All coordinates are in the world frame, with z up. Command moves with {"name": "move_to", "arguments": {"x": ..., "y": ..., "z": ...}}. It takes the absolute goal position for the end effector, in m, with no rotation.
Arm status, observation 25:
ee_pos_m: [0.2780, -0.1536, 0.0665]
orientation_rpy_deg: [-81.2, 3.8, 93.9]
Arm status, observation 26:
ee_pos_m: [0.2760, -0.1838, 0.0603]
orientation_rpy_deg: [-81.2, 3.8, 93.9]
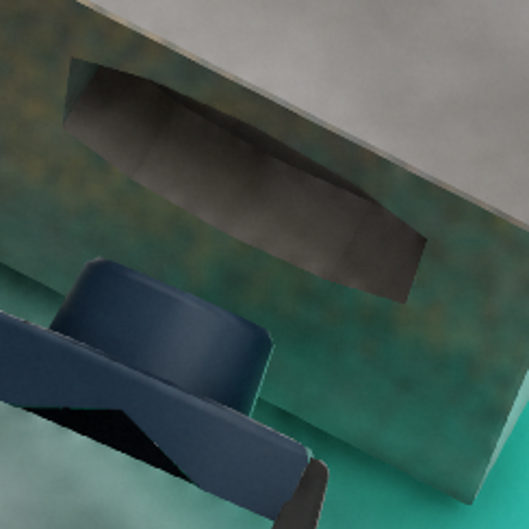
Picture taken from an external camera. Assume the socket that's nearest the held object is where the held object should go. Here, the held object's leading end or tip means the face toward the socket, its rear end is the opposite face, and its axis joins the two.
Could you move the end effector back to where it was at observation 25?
{"name": "move_to", "arguments": {"x": 0.2780, "y": -0.1536, "z": 0.0665}}
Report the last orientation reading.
[-81.2, 3.8, 93.9]
